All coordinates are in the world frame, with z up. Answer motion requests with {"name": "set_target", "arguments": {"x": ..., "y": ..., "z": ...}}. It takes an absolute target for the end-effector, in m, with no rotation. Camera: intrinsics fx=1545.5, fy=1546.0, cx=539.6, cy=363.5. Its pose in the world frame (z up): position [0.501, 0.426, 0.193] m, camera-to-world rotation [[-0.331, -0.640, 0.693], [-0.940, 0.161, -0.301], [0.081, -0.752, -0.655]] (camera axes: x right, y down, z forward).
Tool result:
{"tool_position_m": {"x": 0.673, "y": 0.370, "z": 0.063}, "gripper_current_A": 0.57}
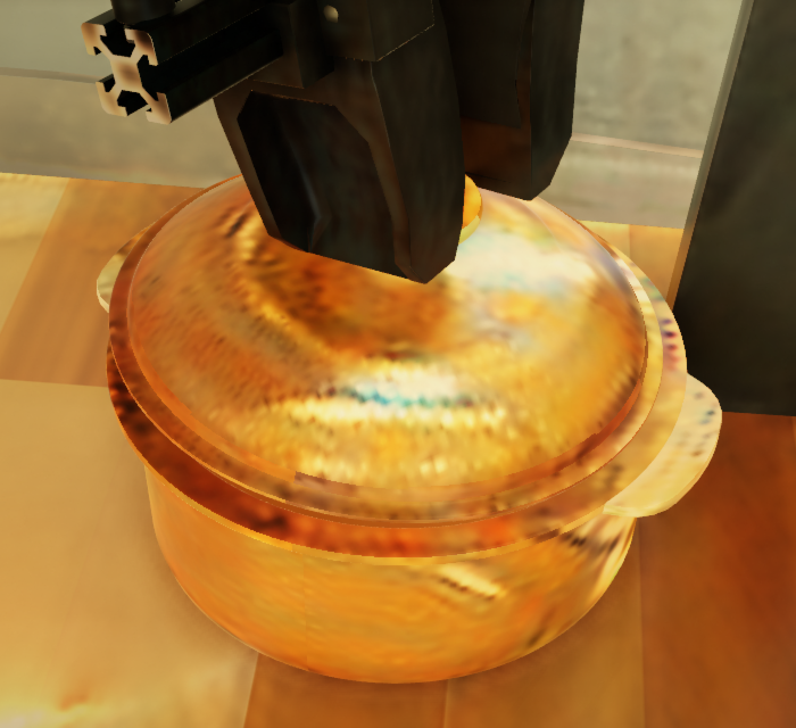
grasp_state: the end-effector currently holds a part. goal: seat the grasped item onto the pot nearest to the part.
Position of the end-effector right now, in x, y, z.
{"x": 0.673, "y": 0.370, "z": 0.063}
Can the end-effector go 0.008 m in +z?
{"name": "set_target", "arguments": {"x": 0.673, "y": 0.370, "z": 0.071}}
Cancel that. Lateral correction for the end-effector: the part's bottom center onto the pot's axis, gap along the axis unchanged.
{"name": "set_target", "arguments": {"x": 0.673, "y": 0.369, "z": 0.063}}
